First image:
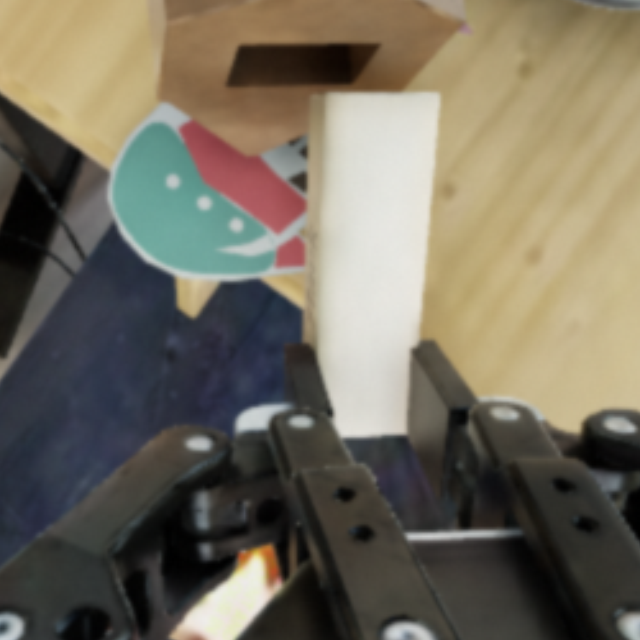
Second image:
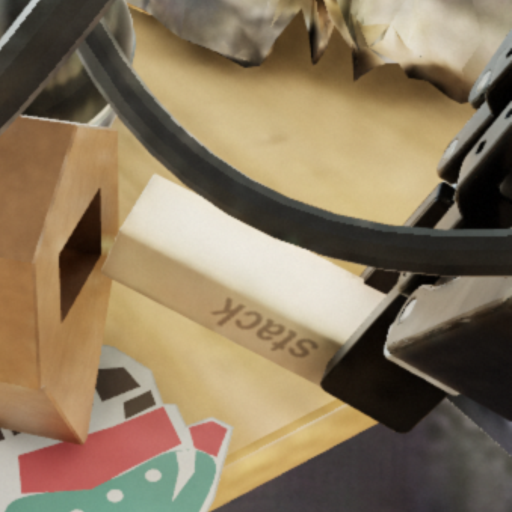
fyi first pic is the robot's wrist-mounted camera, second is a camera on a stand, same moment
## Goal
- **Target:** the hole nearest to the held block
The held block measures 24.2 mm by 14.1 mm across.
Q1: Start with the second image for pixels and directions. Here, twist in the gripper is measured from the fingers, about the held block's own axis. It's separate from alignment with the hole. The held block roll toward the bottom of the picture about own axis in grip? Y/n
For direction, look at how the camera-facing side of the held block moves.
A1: no

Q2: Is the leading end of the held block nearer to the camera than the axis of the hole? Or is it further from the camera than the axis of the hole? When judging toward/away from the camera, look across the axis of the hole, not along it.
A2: further

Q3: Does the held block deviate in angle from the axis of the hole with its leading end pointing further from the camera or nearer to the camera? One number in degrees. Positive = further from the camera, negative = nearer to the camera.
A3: -11

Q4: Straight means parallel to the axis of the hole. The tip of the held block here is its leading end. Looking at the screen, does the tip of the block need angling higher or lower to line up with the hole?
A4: Lower

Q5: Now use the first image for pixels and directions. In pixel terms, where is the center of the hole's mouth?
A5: (300, 66)

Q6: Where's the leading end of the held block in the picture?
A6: (372, 94)

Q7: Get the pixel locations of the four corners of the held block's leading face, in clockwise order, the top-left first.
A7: (308, 94), (324, 92), (441, 93), (416, 95)

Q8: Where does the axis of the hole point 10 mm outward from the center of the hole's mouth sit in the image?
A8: (304, 115)

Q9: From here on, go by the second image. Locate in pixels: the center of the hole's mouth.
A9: (81, 254)

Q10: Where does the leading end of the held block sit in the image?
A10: (127, 222)

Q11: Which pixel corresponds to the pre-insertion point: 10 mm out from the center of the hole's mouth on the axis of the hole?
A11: (124, 261)

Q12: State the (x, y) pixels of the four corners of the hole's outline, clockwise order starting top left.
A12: (100, 186), (101, 254), (61, 325), (58, 254)

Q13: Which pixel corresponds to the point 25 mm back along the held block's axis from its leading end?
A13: (226, 272)

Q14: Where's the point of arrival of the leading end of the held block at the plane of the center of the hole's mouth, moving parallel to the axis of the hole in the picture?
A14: (101, 218)

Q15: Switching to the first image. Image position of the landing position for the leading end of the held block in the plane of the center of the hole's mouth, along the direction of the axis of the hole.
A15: (370, 64)
